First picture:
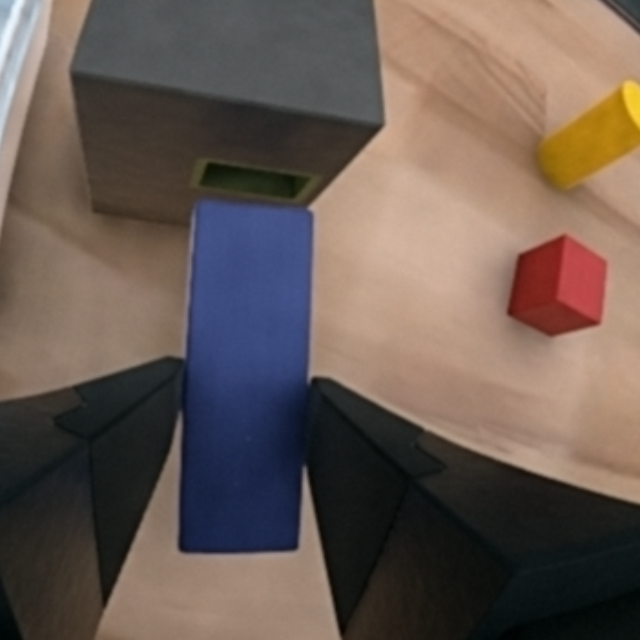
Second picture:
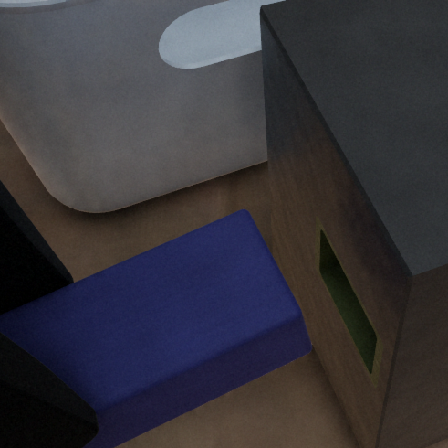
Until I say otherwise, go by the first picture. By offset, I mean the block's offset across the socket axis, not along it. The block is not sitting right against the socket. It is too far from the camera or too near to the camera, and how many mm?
Too near to the camera, by 12.1 mm.

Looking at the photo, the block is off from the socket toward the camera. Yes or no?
Yes

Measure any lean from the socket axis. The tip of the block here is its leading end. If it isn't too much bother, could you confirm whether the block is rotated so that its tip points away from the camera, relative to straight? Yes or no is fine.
No
